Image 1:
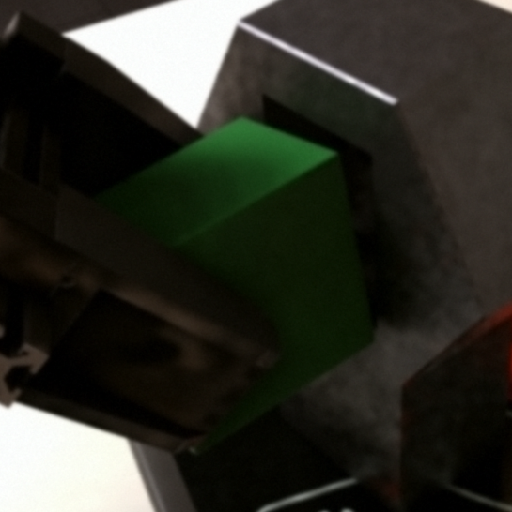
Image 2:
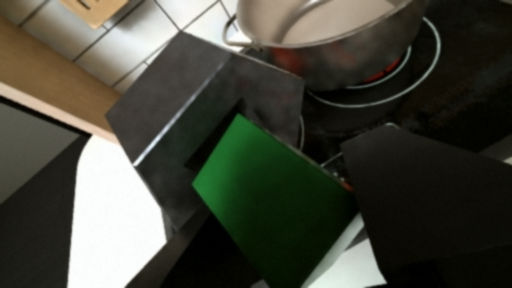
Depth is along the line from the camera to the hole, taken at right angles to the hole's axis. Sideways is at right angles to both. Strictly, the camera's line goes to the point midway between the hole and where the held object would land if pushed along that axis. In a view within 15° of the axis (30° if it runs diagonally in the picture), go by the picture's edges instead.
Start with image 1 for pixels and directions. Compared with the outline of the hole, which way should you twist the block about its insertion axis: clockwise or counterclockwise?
Twist it clockwise.

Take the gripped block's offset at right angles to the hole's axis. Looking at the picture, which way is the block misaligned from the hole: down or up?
Down

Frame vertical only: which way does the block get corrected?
Toward the top

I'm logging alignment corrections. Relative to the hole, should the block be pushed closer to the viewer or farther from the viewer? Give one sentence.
It should be pushed closer to the viewer.
